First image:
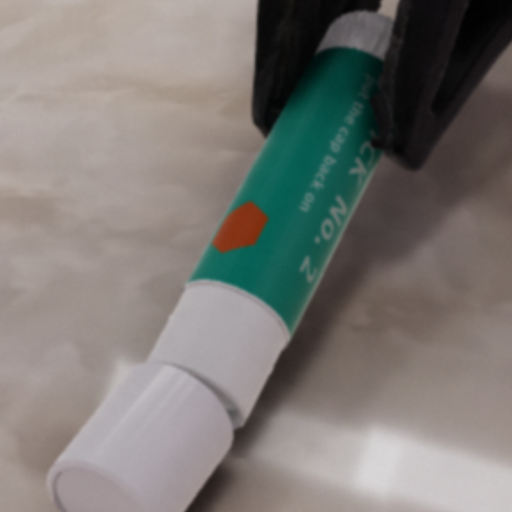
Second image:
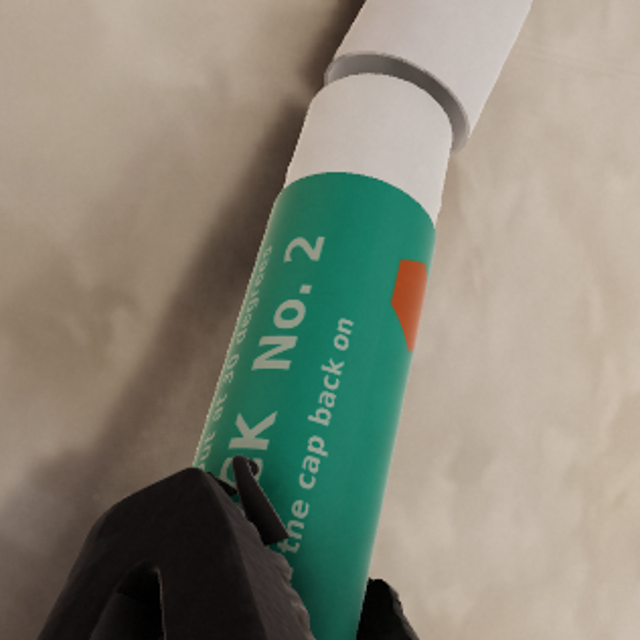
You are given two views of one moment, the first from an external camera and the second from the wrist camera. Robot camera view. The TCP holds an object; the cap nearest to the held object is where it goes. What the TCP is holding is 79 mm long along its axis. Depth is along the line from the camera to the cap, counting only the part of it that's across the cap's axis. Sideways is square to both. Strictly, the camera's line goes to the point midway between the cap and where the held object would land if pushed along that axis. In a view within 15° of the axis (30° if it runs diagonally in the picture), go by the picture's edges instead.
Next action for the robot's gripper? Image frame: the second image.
Swing the object's rear end 10° left and 12° away from the camera, pivoting on its leading end. Shift the object 0.6 mm right. Then push it straight in.
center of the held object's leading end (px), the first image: (192, 398)
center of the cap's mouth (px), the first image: (176, 411)
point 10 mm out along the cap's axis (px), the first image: (207, 370)
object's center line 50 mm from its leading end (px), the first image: (316, 162)
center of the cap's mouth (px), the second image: (395, 108)
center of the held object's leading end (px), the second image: (379, 128)
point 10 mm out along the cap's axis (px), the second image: (361, 172)
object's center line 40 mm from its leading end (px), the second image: (306, 411)
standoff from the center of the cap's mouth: 3.7 mm
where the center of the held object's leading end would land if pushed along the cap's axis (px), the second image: (391, 105)
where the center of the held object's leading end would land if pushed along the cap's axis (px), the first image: (180, 413)
